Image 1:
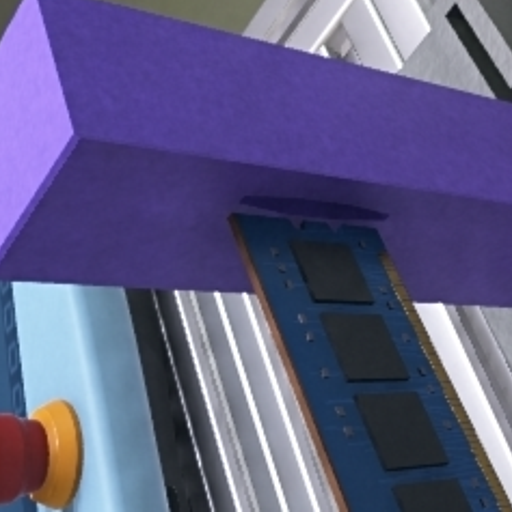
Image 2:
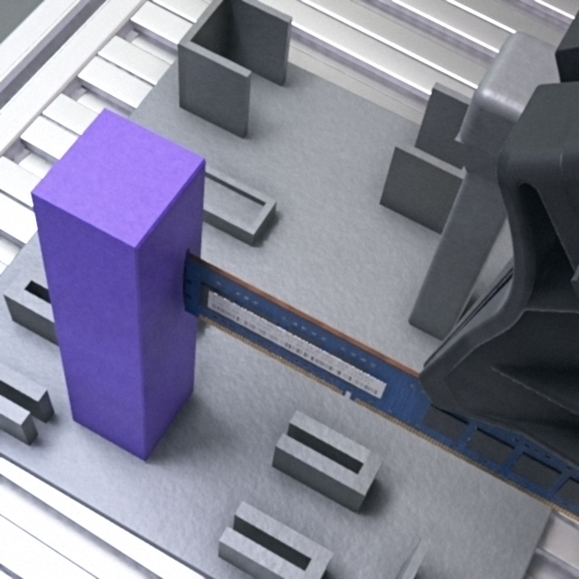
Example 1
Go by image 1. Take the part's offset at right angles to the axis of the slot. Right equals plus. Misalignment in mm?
-2.8 mm
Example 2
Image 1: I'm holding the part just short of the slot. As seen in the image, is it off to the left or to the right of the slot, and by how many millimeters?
To the left, 2.8 mm
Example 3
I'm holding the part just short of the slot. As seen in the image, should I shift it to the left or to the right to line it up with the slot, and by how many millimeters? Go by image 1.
To the right, 2.8 mm
